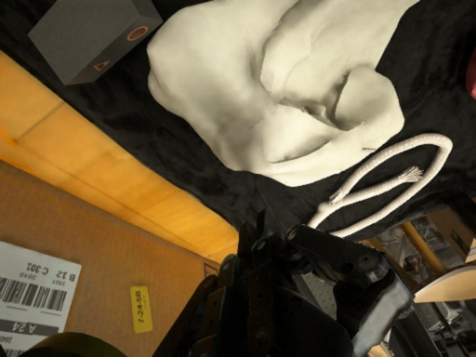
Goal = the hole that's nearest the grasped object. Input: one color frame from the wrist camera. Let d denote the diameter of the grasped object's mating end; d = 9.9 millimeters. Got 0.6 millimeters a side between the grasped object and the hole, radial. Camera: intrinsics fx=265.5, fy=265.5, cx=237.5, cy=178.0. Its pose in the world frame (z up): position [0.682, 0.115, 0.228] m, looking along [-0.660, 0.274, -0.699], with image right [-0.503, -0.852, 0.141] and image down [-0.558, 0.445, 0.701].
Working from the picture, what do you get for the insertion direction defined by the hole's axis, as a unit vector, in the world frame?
[0.88, 0.00, -0.48]
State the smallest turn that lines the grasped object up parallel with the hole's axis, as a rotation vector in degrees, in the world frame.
[-3, -23, -6]
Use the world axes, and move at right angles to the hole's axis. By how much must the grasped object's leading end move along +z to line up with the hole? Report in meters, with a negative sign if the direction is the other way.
0.0022
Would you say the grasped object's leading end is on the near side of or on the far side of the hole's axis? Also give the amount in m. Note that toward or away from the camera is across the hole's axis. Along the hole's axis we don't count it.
Far side, 0.0017 m
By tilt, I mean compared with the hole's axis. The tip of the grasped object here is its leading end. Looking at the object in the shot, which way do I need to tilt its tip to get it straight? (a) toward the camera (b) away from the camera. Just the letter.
a
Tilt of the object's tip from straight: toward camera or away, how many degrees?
Away, 24°
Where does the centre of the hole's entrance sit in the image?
[137, 33]
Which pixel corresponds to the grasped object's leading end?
[254, 212]
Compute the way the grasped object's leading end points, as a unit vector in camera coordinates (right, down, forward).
[-0.52, -0.84, 0.16]
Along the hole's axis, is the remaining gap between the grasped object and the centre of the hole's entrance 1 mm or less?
No
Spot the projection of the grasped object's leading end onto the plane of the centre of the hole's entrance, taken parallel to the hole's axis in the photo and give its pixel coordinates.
[142, 32]
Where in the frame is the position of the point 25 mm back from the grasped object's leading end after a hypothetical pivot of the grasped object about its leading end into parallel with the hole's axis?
[270, 237]
